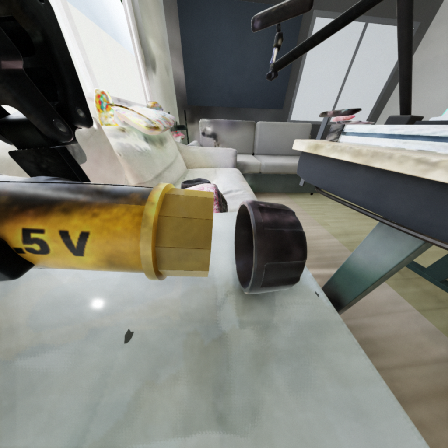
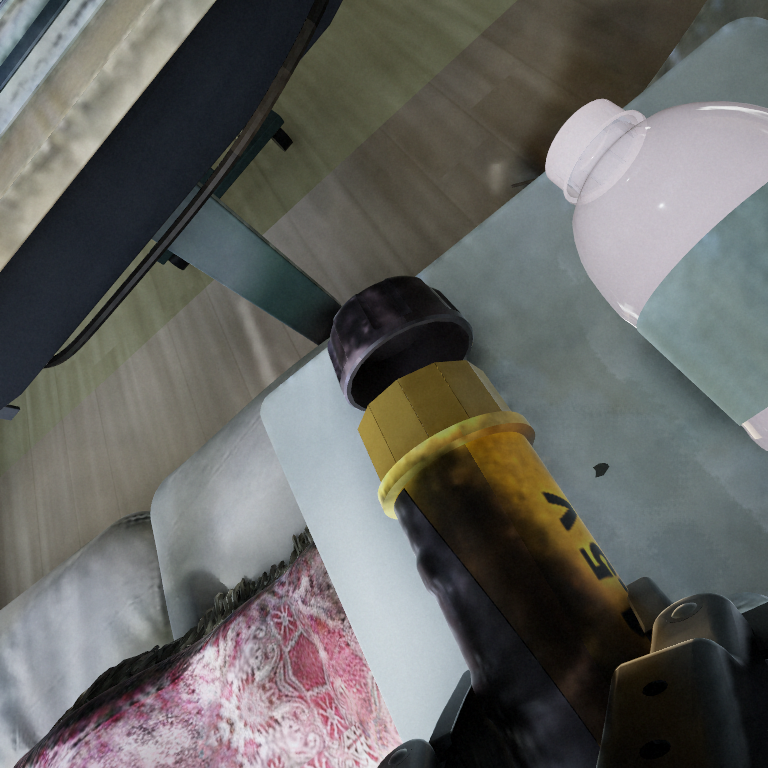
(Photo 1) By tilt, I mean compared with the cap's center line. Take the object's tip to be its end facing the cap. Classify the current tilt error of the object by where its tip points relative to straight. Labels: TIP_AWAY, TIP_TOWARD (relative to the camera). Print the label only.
TIP_AWAY
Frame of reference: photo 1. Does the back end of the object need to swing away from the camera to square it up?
Yes
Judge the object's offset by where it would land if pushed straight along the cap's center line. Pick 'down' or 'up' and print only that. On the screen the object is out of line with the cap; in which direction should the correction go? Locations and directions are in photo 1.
down
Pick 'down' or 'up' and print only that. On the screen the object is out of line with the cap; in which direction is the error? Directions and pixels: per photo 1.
up
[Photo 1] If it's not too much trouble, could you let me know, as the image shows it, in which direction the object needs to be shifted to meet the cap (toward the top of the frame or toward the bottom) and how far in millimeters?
Toward the bottom of the frame, 6.4 mm
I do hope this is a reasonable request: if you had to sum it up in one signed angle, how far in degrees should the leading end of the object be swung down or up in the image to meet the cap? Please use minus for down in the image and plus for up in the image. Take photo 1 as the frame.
+2.9°
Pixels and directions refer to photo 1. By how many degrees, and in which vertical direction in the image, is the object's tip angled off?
2.9° down
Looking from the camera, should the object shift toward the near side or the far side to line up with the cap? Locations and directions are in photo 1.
Far side
